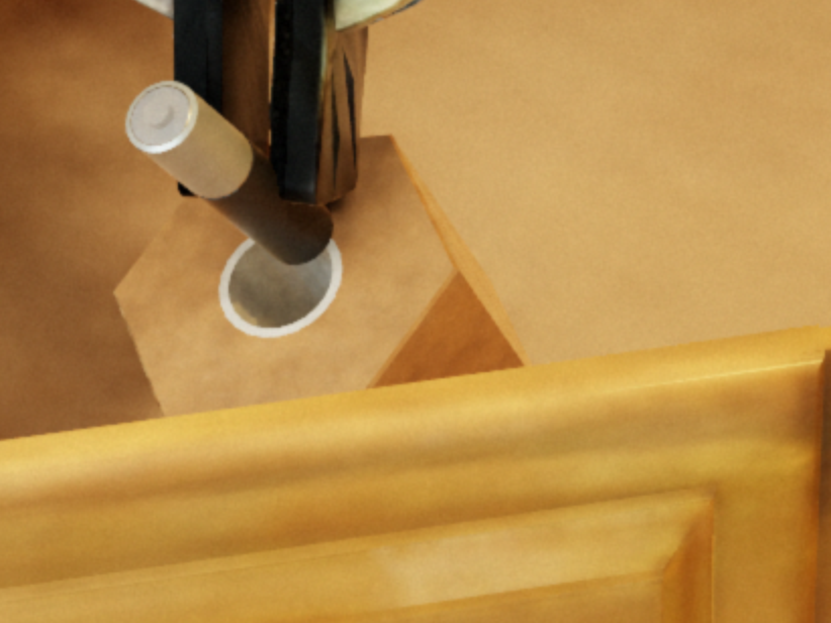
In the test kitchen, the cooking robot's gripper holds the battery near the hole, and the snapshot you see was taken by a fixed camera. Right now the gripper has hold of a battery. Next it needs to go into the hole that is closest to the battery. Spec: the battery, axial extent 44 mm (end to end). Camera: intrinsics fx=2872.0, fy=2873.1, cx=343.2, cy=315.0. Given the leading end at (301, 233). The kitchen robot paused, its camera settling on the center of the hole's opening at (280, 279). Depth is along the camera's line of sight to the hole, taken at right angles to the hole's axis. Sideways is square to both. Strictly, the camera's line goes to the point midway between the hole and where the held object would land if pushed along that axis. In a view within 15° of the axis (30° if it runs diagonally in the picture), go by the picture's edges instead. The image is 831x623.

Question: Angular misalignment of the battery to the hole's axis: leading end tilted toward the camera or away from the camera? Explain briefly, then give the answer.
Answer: Leading end at (301, 233)
30 mm back along its center line: (204, 151)
If it were straight, that would be at (215, 119)
The difference has a component of 16.8 px toward the camera
At about 5.67 px/mm, that's 16.8 / 5.67 = 3.0 mm
Its tail end leans asin(3.0 / 30) = 6° that way, so its leading end points away from the camera
So: Away

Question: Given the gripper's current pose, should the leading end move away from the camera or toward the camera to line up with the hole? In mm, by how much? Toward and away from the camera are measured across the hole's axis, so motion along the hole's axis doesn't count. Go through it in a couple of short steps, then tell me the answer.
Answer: Leading end at (301, 233), hole at (280, 279)
Gap along the axis ≈ 0.7 mm
Pushed straight in, it lands at (302, 235)
Its miss has a component of 20.7 px away from the camera
Scale that way ≈ 5.55 px/mm
Offset = 20.7 / 5.55 = 3.7 mm
So: Toward, 3.7 mm

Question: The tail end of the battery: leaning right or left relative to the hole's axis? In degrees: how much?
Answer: Left, 7 degrees

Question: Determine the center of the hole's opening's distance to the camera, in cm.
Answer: 40.3 cm

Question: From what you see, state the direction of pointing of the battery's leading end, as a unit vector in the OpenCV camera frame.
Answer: [0.41, 0.33, 0.85]
